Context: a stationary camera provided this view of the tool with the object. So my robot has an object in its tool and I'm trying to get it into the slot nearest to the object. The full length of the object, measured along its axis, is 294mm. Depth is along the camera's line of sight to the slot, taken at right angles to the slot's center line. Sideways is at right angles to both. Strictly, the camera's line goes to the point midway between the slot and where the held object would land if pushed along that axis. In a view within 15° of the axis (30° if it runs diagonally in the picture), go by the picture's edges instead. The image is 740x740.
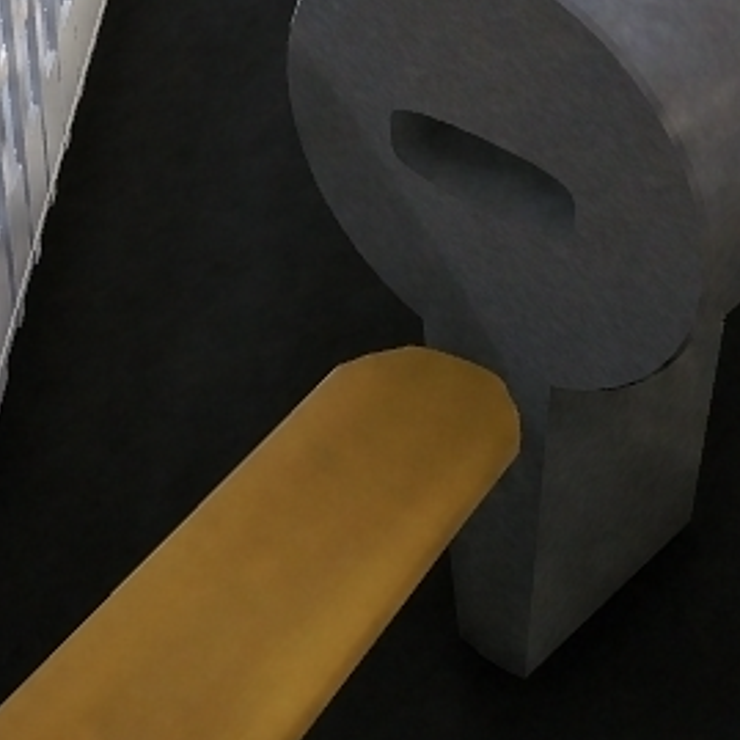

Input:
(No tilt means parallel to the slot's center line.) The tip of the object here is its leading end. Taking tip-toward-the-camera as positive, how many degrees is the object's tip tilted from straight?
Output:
-15.2 degrees
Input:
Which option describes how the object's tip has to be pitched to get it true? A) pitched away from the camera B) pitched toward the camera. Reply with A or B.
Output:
B
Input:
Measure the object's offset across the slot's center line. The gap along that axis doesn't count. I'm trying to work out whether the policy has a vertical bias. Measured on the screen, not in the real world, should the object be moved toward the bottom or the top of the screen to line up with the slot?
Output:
Top
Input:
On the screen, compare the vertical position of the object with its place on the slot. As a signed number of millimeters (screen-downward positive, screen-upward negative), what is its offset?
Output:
+13.8 mm
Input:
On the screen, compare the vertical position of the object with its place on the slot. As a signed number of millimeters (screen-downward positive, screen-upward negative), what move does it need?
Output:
-13.8 mm
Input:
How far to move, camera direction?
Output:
6.9 mm toward the camera.
